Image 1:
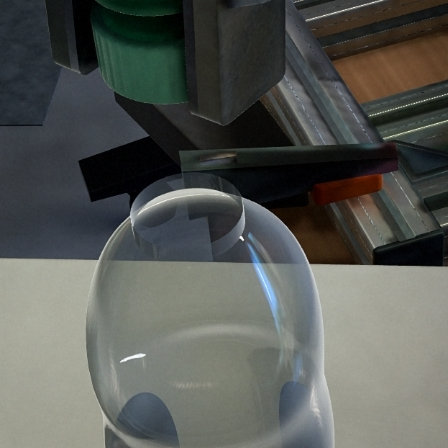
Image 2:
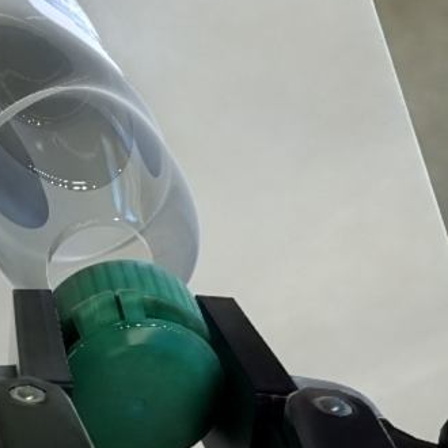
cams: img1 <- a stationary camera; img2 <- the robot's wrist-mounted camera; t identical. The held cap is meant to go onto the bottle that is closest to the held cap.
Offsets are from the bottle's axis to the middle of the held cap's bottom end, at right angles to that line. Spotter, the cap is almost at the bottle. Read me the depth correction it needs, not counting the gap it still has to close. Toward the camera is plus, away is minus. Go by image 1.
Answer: +5.9 mm
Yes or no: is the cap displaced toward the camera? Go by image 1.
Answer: No
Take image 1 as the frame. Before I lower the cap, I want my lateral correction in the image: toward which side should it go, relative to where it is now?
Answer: The left.
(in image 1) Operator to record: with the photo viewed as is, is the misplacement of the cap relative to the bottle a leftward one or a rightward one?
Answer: Rightward
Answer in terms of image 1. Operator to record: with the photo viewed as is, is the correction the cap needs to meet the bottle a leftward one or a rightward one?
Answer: Leftward
